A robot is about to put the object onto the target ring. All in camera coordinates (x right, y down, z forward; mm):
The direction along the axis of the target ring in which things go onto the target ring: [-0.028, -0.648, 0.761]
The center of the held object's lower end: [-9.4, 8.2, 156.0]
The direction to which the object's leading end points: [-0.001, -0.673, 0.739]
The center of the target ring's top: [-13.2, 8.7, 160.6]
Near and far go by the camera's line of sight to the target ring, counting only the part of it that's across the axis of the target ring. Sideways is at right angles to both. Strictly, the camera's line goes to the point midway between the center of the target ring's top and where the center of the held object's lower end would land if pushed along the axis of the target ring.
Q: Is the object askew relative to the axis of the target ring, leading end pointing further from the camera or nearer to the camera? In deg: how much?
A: 2° nearer

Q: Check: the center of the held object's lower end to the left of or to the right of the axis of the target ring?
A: right

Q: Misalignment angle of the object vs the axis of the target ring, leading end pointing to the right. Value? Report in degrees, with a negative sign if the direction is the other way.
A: 1

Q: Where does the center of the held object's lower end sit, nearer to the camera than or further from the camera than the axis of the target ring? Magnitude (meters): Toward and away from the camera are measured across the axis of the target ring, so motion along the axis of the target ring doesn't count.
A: 0.0036 m nearer
